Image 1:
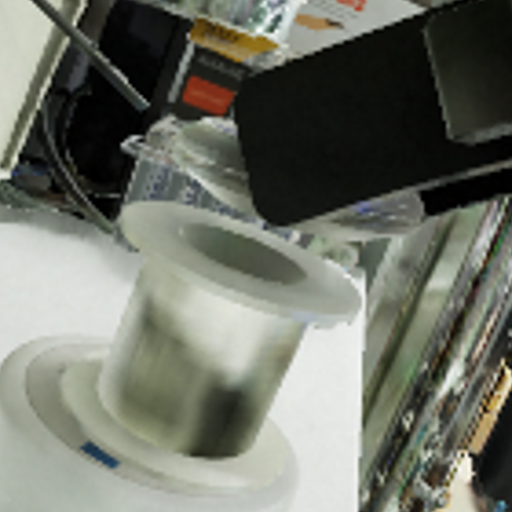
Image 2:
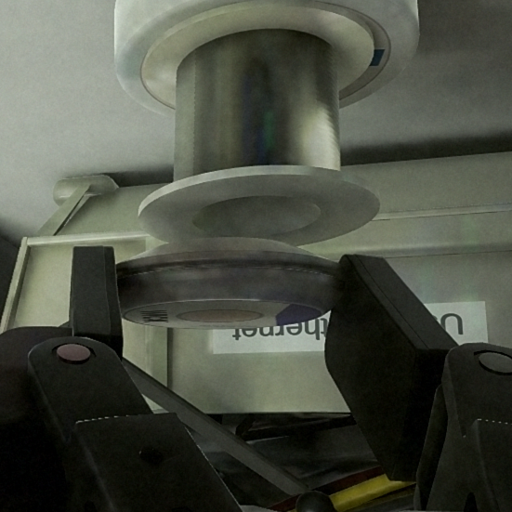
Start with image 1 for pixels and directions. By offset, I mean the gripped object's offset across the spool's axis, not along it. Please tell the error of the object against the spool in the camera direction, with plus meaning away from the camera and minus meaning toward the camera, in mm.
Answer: +5 mm

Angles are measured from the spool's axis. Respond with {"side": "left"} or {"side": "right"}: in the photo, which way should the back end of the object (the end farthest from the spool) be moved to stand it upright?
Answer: {"side": "right"}

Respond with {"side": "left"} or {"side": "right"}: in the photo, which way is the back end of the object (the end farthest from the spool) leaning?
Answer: {"side": "left"}

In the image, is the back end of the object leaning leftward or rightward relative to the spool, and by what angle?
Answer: Leftward, 4°

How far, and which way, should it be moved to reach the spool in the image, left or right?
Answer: 5 mm left

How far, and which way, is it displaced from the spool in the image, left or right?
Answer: 5 mm right

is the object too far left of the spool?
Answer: no
